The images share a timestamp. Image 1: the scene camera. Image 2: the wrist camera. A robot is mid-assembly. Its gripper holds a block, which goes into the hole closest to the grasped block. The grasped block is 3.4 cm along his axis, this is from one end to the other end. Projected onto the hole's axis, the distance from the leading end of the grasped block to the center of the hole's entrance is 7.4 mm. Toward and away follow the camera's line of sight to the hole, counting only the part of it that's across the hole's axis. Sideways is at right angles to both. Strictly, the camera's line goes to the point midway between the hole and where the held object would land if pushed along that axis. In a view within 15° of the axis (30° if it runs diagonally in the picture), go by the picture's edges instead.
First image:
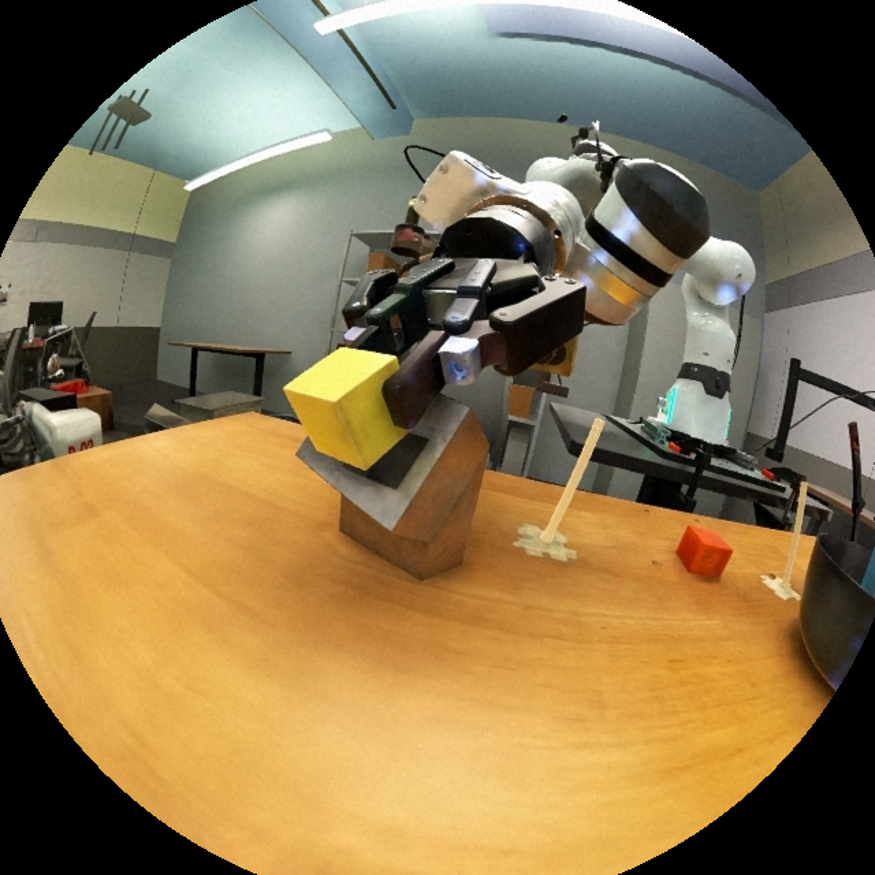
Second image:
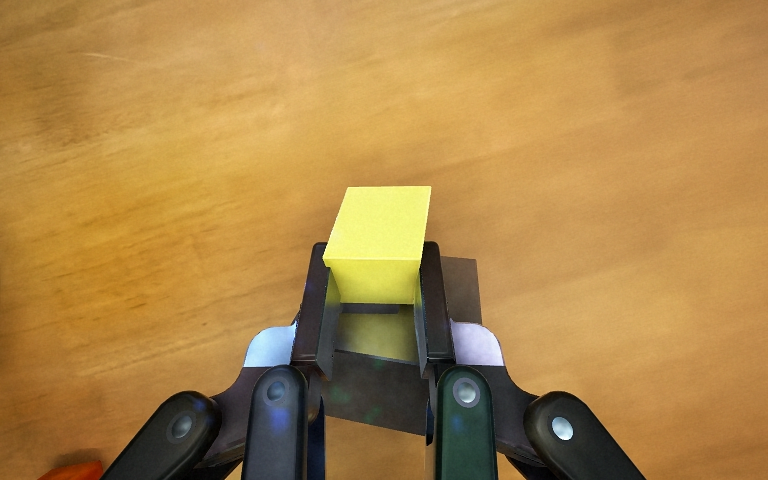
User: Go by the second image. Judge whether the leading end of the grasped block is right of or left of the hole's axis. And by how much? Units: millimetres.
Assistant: right, 6.8 mm
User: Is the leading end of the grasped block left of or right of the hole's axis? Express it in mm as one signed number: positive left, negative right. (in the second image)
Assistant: -6.8
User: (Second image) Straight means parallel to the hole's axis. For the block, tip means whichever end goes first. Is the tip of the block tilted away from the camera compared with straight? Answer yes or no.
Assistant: yes
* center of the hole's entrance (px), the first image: (386, 448)
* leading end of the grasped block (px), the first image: (364, 439)
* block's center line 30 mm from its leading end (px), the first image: (340, 380)
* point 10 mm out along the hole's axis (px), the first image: (375, 440)
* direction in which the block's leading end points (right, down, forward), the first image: [0.14, 0.70, 0.70]
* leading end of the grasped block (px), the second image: (383, 270)
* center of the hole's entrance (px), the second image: (367, 286)
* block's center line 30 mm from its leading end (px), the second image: (381, 226)
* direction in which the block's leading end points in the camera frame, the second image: [0.03, 0.56, 0.83]
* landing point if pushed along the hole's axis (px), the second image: (384, 284)
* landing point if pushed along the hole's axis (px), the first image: (373, 446)
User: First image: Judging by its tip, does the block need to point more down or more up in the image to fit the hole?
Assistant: up
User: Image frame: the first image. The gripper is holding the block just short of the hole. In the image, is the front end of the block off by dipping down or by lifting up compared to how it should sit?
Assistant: down
